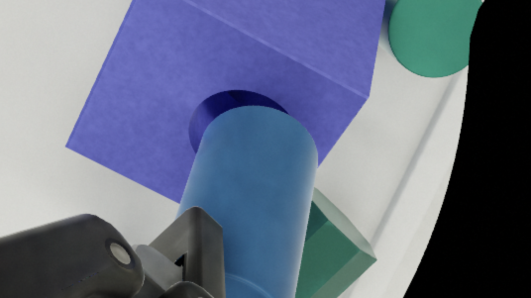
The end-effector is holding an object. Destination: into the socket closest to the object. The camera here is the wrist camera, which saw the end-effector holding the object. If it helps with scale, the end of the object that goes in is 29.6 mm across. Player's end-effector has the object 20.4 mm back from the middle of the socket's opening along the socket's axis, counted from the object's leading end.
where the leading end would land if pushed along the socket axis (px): (272, 108)
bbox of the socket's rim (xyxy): [189, 89, 299, 183]
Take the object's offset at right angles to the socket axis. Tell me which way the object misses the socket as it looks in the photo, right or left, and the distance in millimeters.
Right, 5 millimeters
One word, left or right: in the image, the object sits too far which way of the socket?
right
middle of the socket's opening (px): (243, 138)
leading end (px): (259, 154)
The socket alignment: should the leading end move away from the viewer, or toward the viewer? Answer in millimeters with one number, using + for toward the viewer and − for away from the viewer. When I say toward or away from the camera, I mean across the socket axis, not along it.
-12
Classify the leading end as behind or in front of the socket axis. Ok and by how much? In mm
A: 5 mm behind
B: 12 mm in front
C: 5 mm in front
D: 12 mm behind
B
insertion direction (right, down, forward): [0.19, -0.65, 0.73]
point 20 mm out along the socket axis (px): (229, 182)
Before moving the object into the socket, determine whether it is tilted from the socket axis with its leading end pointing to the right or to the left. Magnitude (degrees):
1° left
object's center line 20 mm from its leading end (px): (246, 204)
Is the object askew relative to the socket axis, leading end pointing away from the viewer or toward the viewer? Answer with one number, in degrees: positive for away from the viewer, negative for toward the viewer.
1
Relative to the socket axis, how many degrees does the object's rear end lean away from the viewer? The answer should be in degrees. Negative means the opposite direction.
-1
